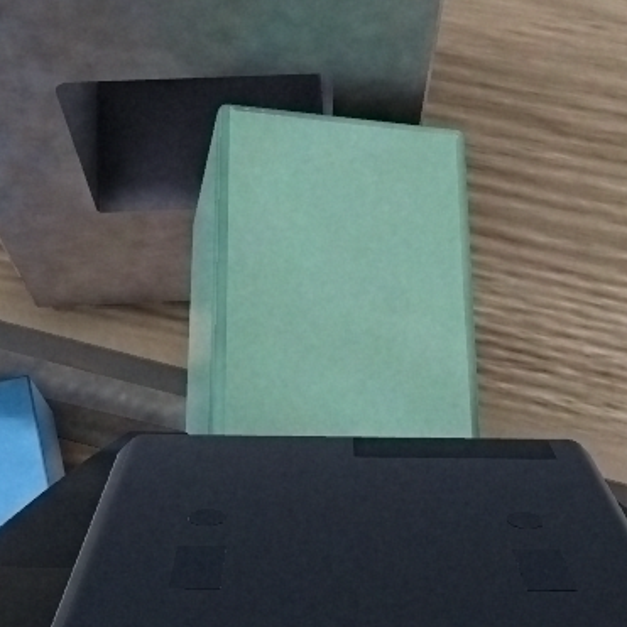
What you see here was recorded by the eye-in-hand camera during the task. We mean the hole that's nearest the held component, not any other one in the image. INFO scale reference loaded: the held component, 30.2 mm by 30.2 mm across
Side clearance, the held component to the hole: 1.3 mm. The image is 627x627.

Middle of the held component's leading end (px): (320, 176)
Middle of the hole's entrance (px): (204, 149)
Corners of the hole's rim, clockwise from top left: (51, 82), (334, 72), (329, 203), (97, 212)
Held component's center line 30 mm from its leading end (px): (322, 393)
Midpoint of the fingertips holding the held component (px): (330, 532)
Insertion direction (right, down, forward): [-0.07, -0.95, 0.31]
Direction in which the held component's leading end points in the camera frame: [-0.02, -0.94, 0.35]
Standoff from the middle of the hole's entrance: 4.0 mm
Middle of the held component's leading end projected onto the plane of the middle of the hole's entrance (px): (319, 149)

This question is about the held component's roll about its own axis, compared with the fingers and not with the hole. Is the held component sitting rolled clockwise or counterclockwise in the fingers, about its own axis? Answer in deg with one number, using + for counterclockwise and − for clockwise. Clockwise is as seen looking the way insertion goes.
-10

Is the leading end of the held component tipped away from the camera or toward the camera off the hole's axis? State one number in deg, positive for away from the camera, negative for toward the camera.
2

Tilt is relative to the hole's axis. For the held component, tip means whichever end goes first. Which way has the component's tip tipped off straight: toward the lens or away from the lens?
Away from the lens, by 2°.

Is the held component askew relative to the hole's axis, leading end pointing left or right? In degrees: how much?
Right, 3 degrees

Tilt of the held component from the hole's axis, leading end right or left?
Right

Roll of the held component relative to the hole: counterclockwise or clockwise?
Clockwise

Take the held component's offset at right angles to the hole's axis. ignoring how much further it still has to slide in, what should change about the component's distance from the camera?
make it closer

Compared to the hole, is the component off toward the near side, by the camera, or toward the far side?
Toward the far side, 0.9 mm.
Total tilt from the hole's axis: 3 degrees
